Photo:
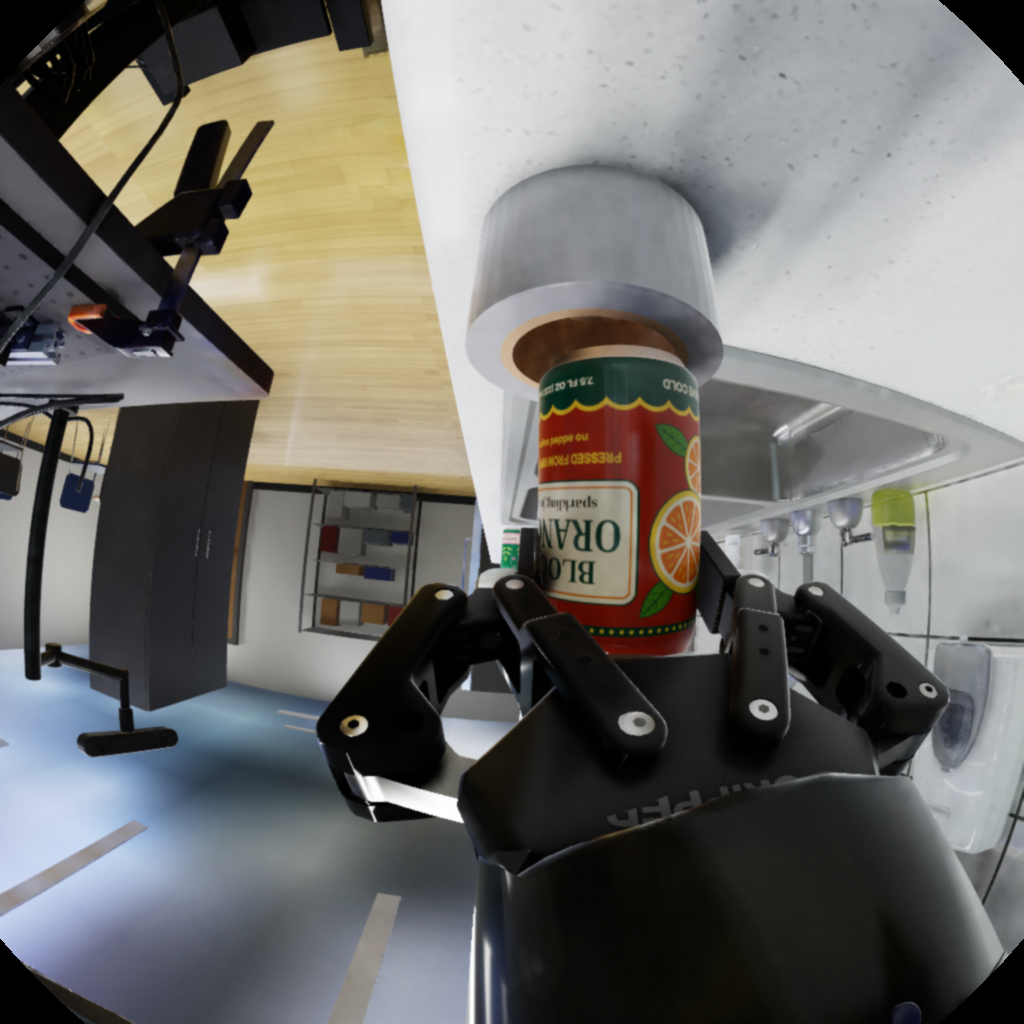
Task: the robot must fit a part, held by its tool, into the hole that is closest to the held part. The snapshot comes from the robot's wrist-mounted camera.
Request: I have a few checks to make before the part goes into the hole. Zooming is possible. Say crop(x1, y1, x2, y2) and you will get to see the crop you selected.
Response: crop(390, 160, 910, 680)
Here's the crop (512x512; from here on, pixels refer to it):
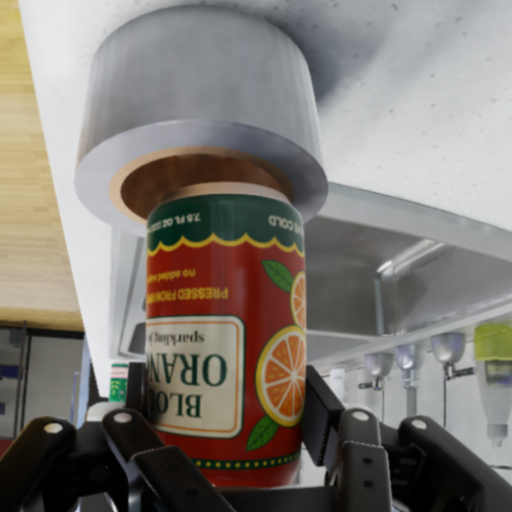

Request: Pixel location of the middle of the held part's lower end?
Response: (224, 203)

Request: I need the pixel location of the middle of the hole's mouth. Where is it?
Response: (201, 198)

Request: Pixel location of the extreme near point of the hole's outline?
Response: (198, 153)

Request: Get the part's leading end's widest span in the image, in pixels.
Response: 131

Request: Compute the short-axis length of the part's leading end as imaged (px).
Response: 41

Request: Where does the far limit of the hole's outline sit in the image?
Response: (202, 231)

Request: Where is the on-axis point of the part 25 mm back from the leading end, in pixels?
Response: (225, 269)

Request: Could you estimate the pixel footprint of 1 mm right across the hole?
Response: 2.6

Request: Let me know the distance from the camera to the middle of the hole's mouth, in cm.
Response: 18.0 cm

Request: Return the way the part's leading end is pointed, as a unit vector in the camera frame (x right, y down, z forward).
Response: [0.02, -1.00, 0.00]

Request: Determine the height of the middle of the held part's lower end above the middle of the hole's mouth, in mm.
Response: 5.5

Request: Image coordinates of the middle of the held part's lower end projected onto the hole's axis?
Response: (201, 210)

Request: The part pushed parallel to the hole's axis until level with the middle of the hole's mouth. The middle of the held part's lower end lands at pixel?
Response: (224, 190)

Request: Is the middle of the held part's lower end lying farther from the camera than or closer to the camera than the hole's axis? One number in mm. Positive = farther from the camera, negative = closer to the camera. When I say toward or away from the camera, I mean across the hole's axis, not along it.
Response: -6.4

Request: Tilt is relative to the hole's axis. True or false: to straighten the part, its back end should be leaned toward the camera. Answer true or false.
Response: true

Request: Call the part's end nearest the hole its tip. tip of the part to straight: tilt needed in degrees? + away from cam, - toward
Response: +10°

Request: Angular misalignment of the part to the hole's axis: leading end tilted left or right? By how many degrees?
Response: 1 deg left

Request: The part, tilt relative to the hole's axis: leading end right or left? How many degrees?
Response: 1 deg left
